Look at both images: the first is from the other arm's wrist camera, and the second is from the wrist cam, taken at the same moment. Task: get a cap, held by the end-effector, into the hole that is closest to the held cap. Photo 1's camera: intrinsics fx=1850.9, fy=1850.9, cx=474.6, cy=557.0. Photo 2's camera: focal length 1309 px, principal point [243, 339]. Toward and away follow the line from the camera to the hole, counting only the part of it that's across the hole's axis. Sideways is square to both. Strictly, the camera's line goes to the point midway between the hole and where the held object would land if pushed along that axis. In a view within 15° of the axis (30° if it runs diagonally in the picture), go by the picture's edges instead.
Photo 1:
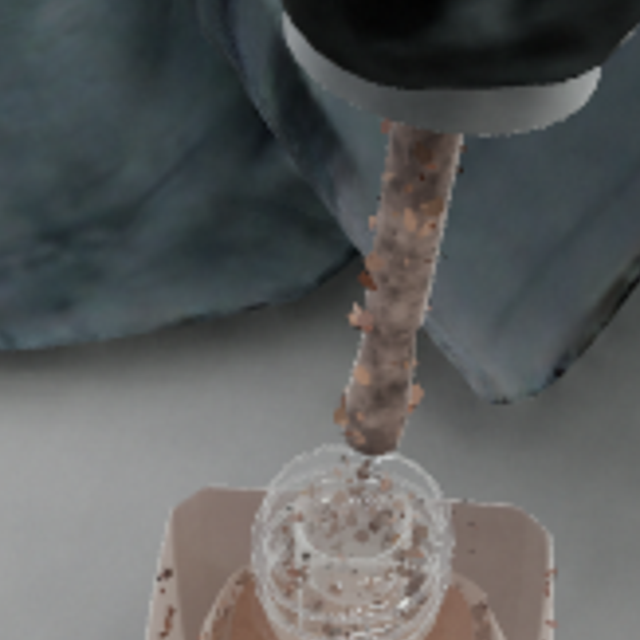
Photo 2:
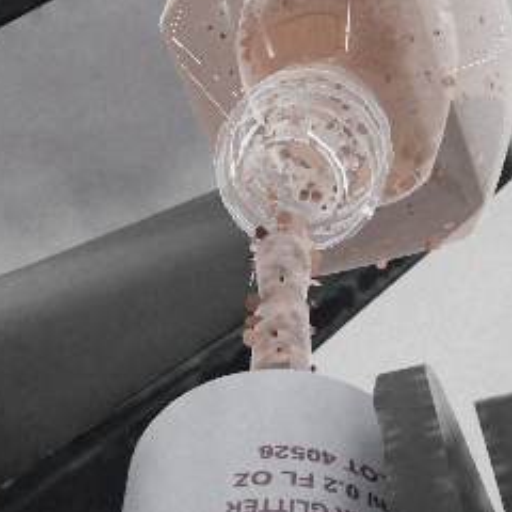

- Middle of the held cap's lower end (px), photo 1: [365, 441]
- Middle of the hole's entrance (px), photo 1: [352, 511]
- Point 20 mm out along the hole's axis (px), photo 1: [360, 272]
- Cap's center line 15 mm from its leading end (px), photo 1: [403, 221]
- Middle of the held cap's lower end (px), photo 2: [283, 230]
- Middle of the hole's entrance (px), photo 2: [290, 185]
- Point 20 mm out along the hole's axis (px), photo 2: [220, 341]
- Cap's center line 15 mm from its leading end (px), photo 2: [280, 364]
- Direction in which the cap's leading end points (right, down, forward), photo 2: [0.04, -0.56, 0.83]
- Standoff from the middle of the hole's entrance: 5.9 mm
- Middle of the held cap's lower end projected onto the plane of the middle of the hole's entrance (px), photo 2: [300, 189]
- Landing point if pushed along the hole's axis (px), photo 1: [362, 504]

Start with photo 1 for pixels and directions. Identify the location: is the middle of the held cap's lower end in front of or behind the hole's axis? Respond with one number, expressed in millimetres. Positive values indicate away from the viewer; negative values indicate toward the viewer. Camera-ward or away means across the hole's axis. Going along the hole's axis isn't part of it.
0.5

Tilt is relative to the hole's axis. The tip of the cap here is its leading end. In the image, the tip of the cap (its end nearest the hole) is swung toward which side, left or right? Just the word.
left

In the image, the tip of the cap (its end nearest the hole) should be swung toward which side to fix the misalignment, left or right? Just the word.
right

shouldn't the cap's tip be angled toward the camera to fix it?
no

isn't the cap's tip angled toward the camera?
yes
